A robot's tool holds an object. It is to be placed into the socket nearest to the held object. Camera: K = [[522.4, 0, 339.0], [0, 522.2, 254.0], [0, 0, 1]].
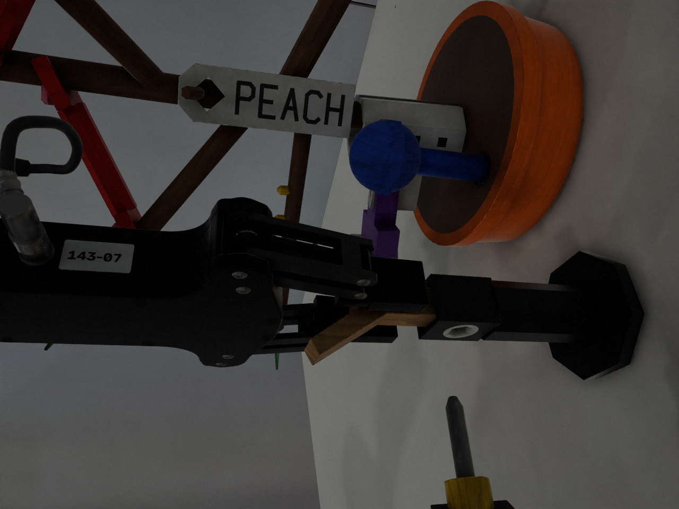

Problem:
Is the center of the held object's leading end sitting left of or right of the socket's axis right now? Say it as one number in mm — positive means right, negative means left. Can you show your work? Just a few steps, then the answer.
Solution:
Leading end at (452, 396), socket at (460, 331)
Gap along the axis ≈ 26.0 mm
Pushed straight in, it lands at (440, 330)
Its miss has a component of 19.4 px left
Scale that way ≈ 2.58 px/mm
Offset = 19.4 / 2.58 = 7.5 mm
So: -7.5
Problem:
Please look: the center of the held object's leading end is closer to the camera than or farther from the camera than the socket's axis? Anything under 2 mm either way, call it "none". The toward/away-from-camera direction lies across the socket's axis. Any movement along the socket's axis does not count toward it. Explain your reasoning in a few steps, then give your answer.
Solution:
Leading end at (452, 396), socket at (460, 331)
Gap along the axis ≈ 26.0 mm
Pushed straight in, it lands at (440, 330)
Its miss has a component of 4.2 px closer to the camera
Scale that way ≈ 0.88 px/mm
Offset = 4.2 / 0.88 = 4.8 mm
So: closer
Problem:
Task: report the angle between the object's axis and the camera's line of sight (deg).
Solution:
76
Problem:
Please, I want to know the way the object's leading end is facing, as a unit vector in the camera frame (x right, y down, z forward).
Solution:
[-0.06, -0.86, 0.50]
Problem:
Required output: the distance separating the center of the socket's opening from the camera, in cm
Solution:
21.5 cm
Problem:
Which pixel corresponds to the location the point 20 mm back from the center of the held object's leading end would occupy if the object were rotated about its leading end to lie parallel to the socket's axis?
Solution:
(462, 454)
